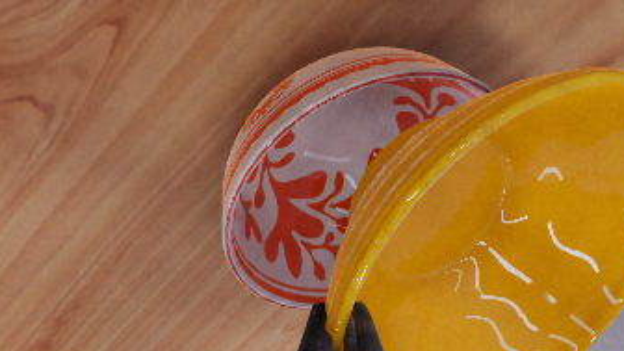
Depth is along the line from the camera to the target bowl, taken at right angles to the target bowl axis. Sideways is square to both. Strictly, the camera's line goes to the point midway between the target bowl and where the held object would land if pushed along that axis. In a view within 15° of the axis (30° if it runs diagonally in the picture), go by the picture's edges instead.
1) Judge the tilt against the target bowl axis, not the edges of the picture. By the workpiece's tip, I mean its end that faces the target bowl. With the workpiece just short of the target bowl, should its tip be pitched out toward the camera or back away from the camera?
Out toward the camera

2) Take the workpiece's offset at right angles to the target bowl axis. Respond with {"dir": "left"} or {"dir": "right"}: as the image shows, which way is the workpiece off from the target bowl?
{"dir": "right"}

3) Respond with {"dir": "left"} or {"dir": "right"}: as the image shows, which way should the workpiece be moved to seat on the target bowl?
{"dir": "left"}

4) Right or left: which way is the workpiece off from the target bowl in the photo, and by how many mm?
Right, 15.2 mm

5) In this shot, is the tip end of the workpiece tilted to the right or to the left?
It's tilted to the left.

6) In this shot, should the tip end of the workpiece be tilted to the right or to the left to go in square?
It should be tilted to the right.

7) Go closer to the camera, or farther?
Farther.

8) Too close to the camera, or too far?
Too close.
